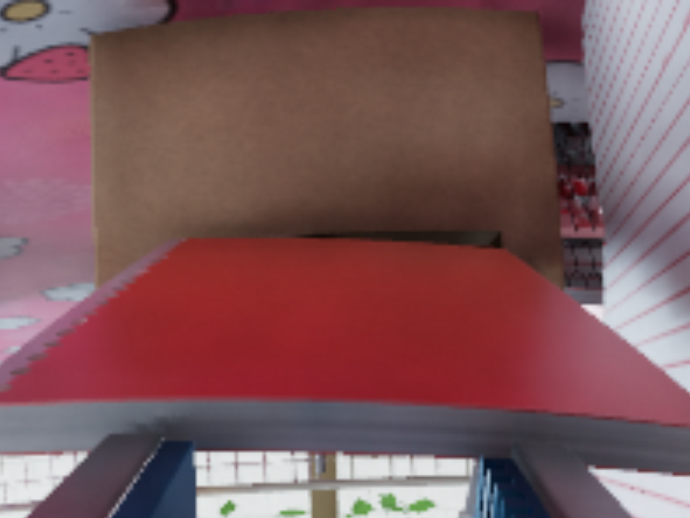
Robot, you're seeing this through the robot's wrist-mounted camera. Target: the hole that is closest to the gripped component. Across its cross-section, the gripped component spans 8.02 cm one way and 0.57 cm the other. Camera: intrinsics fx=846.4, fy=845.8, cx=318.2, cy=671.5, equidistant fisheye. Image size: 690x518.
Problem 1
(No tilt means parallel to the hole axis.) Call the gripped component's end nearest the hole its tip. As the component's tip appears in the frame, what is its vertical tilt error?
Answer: Tip tilted up

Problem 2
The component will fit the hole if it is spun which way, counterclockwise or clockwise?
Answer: counterclockwise

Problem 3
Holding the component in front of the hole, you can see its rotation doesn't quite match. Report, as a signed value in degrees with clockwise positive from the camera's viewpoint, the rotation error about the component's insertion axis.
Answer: +5 degrees

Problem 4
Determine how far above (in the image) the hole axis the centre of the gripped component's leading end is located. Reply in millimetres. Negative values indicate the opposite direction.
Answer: -0.5
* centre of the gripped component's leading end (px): x=337, y=250
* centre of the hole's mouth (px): x=330, y=251
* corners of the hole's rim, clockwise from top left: x=157, y=247, x=501, y=230, x=503, y=267, x=158, y=283
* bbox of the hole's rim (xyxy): [157, 230, 503, 283]
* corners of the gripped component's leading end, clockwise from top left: x=168, y=239, x=505, y=249, x=503, y=271, x=169, y=262
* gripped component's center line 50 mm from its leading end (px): x=338, y=285
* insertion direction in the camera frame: [0.01, -0.28, 0.96]
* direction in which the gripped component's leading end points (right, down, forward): [0.01, -0.59, 0.81]

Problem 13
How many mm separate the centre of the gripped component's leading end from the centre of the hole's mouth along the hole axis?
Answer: Hard to tell from nearly end-on: probably 0 to 17 mm. A side view would help.
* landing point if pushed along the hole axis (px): x=336, y=253
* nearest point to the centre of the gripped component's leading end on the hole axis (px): x=330, y=248
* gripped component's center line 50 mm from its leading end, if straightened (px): x=339, y=194
